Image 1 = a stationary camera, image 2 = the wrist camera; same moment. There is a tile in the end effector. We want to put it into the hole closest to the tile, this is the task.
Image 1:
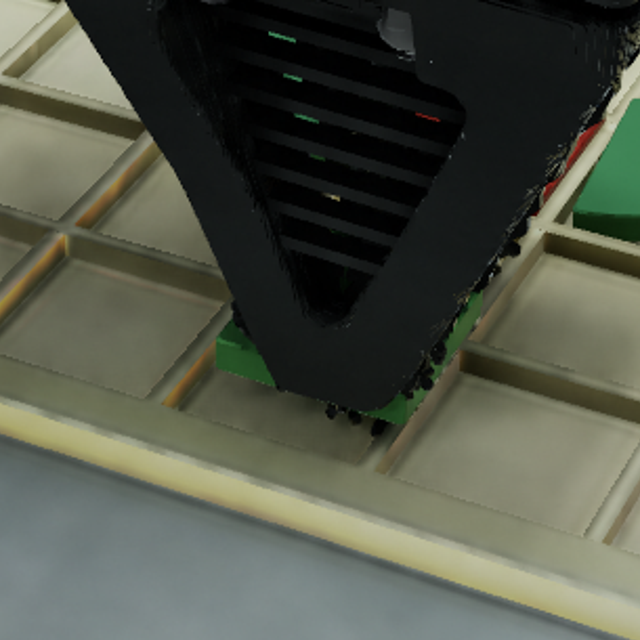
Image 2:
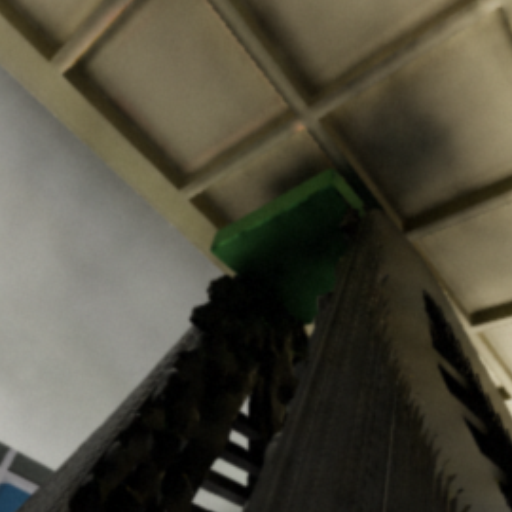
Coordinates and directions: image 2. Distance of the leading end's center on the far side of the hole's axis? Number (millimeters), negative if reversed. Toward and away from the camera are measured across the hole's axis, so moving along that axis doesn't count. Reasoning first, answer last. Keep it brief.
Image 2: leading end at [314, 248], hole at [287, 219]
Image 1: leading end at [349, 341], hole at [303, 374]
Let g be the gap along the axis, d the offset away from image 2's camera, and s the offset to the right in image 2
s ≈ 5.6 mm
In image 2 it looks 4.2 mm out along the axis: 0.66 g + 0.75 d - 0.04 s = 4.2
In image 1 it looks 4.2 mm out along the axis: 0.79 g - 0.57 d + 0.22 s = 4.2
Solving: g = 4.9 mm, d = 1.6 mm
So: 1.6
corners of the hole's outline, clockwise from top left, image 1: [255, 289], [446, 344], [355, 466], [157, 404]
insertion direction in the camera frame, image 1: [0.03, 0.73, 0.68]
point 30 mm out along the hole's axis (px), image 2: [258, 360]
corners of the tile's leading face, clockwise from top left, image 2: [214, 232], [332, 165], [417, 265], [300, 310]
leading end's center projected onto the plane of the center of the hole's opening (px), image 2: [316, 230]
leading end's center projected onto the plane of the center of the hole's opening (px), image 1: [349, 371]
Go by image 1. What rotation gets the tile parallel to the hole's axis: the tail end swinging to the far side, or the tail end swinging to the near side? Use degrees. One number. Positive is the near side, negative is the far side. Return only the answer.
0
